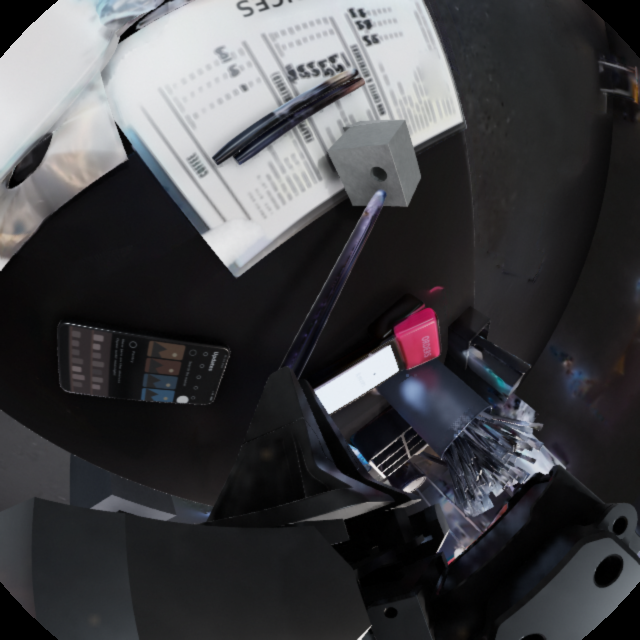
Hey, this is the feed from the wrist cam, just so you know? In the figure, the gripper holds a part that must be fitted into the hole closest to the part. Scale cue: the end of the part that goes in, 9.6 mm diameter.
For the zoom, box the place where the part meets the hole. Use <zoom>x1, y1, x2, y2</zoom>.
<zoom>340, 150, 440, 250</zoom>
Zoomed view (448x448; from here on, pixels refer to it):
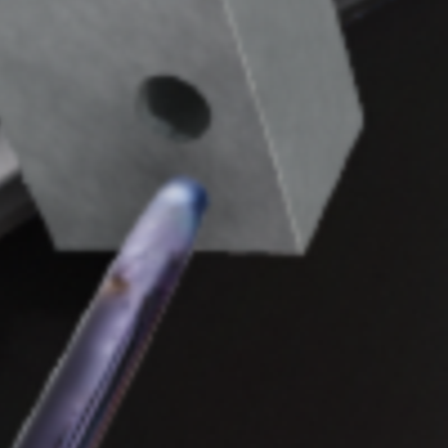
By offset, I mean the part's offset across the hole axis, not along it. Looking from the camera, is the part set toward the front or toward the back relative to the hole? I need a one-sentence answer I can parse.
It is set toward the back.
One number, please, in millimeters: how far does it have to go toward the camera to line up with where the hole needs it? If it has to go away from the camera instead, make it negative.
+8 mm
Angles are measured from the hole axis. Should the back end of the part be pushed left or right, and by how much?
Left, 2°
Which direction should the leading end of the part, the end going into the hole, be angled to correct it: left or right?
right
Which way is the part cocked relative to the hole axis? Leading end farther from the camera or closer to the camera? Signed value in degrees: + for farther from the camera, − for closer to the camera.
2
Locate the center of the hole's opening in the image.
[171, 109]
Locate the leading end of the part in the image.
[186, 194]
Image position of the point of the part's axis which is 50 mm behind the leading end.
[75, 408]
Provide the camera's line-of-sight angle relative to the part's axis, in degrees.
40 degrees
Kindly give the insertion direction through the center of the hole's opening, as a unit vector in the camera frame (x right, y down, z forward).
[0.46, -0.83, 0.33]
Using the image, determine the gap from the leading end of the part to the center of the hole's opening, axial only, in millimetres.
7 mm
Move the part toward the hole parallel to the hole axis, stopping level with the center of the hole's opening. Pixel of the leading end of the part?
[200, 170]
